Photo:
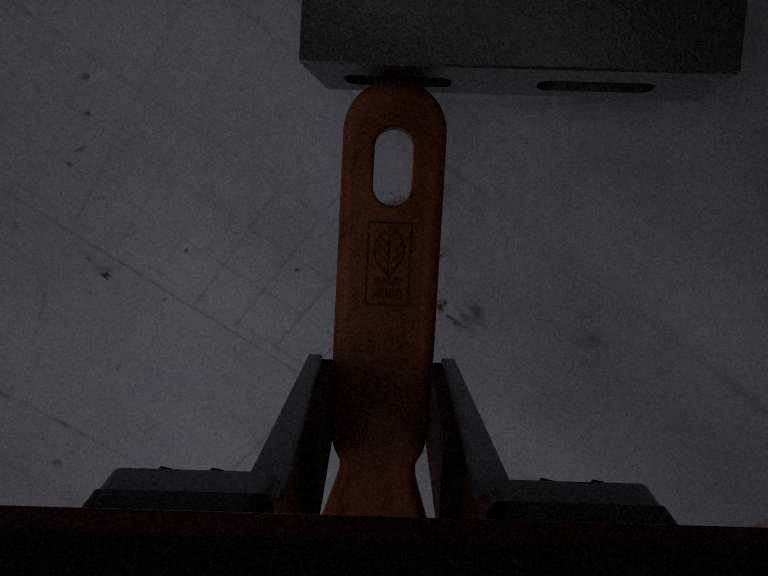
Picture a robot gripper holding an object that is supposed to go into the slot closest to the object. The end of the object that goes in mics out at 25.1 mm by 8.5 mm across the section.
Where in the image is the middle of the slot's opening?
(397, 81)
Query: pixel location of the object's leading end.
(397, 80)
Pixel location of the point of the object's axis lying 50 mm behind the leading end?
(386, 286)
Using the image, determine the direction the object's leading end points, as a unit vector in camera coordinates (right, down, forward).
[0.05, -0.99, -0.11]
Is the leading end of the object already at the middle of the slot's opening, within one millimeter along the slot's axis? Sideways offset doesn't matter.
Yes
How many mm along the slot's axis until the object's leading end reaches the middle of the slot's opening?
0.2 mm
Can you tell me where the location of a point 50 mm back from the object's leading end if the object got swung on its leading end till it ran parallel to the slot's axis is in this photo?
(384, 286)
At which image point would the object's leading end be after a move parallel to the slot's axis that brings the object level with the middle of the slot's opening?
(397, 79)
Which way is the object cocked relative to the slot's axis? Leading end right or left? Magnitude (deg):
Left, 0.7°
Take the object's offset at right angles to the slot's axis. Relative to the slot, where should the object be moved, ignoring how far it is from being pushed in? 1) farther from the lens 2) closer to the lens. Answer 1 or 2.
1
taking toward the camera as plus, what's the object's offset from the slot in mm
+1.7 mm
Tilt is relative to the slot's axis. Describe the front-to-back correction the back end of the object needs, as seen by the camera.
Leaning toward the camera
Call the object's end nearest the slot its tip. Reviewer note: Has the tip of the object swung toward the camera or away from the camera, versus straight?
The tip has swung 1.9° toward the camera.
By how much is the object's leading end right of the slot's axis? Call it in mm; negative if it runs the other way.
0.0
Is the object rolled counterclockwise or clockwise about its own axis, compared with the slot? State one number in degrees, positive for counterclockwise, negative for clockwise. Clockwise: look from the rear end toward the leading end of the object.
-9.7
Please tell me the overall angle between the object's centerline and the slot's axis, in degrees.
2.0°
